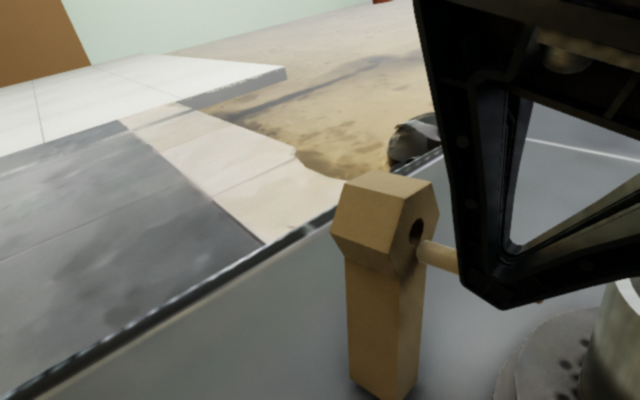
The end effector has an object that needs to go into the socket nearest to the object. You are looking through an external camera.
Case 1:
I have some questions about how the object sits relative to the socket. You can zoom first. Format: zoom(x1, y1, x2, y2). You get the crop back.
zoom(380, 200, 490, 310)
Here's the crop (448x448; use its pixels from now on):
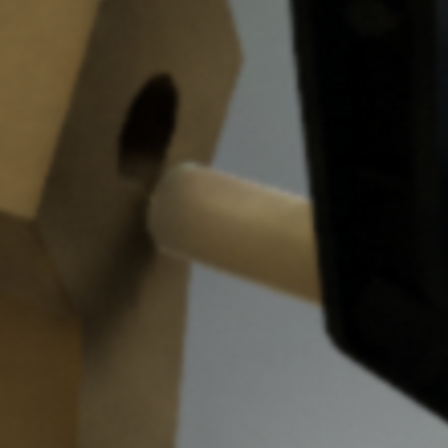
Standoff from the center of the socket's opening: 0.5 mm
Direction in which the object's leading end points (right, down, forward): [-0.73, -0.21, 0.65]

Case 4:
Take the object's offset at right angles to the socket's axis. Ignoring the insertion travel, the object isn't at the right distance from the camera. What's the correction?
Bring it closer to the camera.

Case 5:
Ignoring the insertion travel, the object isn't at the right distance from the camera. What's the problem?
It's too far from the camera.

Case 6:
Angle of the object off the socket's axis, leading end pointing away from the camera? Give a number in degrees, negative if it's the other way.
+1.0
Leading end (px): (165, 203)
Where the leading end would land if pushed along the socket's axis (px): (159, 201)

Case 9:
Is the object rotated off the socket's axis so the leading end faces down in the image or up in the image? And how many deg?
Down, 0.5°
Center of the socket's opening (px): (148, 131)
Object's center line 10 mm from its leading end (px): (285, 243)
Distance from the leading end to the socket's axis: 7.8 mm
